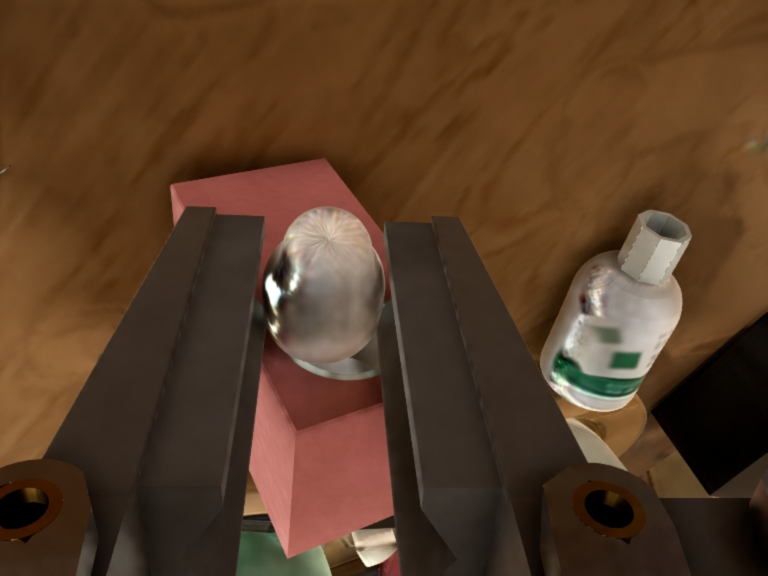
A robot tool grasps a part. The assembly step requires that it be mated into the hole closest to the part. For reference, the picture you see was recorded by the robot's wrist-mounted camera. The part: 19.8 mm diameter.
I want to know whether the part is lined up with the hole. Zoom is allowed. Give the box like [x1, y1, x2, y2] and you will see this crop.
[150, 40, 540, 430]
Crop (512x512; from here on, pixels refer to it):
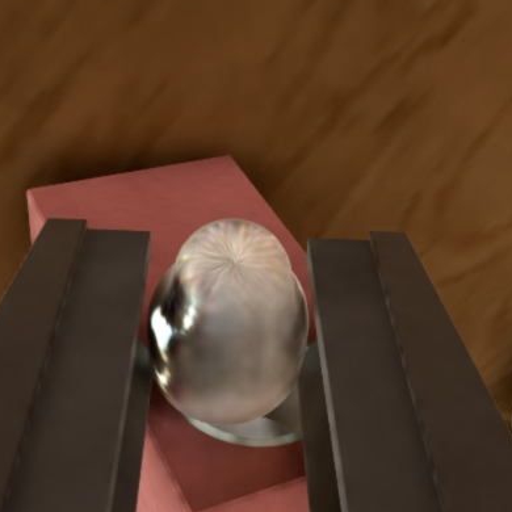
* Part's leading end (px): (225, 358)
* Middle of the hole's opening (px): (256, 380)
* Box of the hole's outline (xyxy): [178, 328, 332, 438]
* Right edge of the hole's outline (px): (332, 388)
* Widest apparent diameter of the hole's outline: 154 px
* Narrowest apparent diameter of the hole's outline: 108 px
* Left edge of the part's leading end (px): (151, 349)
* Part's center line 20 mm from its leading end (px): (233, 299)
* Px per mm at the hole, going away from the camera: 5.3
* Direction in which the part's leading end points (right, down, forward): [-0.13, 0.36, 0.93]
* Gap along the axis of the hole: 4.0 mm
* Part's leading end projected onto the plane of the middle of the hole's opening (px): (223, 379)
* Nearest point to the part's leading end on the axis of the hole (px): (258, 359)
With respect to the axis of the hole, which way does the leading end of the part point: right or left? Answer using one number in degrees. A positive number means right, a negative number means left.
-2
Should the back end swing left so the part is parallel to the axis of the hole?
Yes
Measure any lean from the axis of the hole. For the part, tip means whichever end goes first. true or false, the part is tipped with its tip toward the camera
false
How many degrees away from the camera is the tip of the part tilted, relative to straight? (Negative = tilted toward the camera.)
27°
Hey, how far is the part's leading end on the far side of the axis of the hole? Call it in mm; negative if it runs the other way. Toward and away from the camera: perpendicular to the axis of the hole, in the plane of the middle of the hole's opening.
-0.4
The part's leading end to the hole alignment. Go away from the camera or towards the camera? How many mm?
0.4 mm away
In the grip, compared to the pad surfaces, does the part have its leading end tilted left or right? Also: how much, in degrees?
2 deg left
